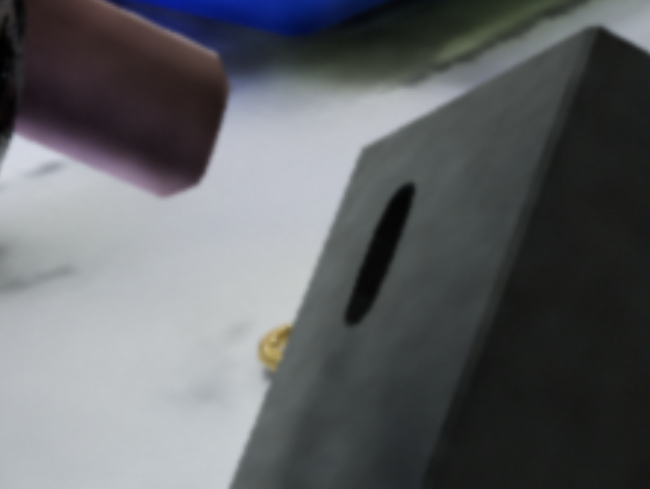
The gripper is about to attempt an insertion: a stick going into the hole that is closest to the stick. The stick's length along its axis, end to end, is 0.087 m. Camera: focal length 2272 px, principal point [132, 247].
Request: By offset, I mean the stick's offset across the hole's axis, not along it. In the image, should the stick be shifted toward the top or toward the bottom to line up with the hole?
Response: Toward the bottom
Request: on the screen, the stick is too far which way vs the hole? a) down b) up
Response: b
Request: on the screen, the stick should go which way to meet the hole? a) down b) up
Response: a
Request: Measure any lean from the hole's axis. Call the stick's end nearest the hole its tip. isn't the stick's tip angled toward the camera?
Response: no
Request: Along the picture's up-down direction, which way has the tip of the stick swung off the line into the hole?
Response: Upward
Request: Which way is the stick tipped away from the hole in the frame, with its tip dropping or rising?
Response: rising
